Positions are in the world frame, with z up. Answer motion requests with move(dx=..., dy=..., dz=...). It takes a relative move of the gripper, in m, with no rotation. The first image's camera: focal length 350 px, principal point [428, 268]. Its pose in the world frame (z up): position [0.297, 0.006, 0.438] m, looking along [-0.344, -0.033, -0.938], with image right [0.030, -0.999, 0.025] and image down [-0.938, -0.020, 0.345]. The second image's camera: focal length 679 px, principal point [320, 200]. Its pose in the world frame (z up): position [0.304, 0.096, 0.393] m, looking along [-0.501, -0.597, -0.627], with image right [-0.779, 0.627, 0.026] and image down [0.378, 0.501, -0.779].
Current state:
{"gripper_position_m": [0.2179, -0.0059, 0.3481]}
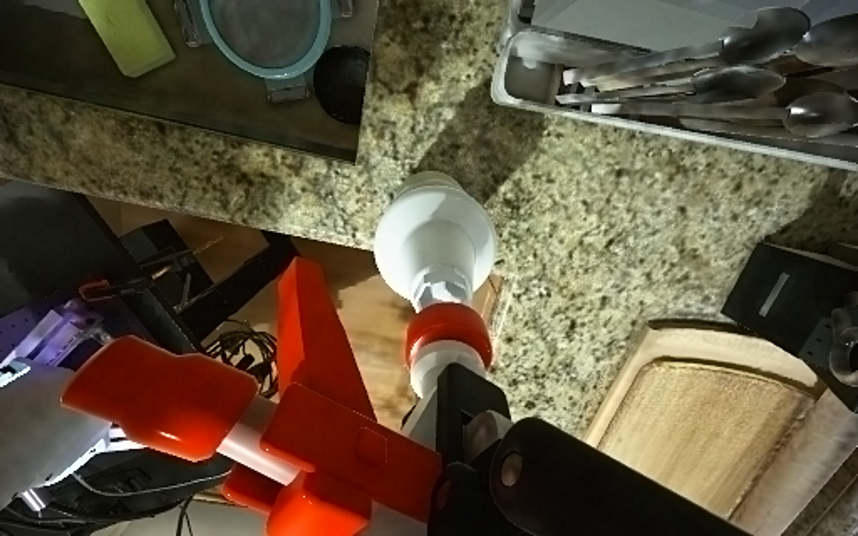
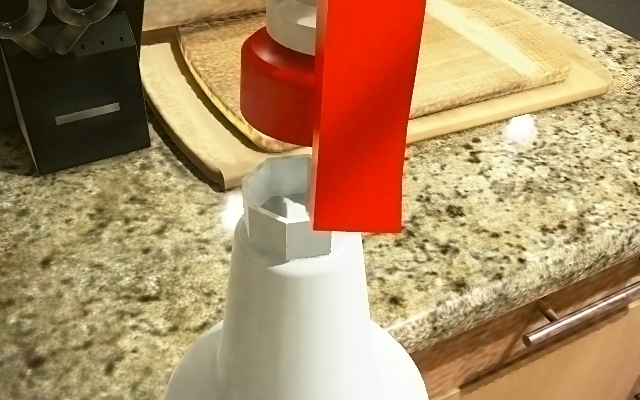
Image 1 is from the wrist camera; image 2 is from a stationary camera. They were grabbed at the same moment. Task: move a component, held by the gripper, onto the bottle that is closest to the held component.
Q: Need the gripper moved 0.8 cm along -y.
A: move(dx=0.0000, dy=-0.0080, dz=0.0000)
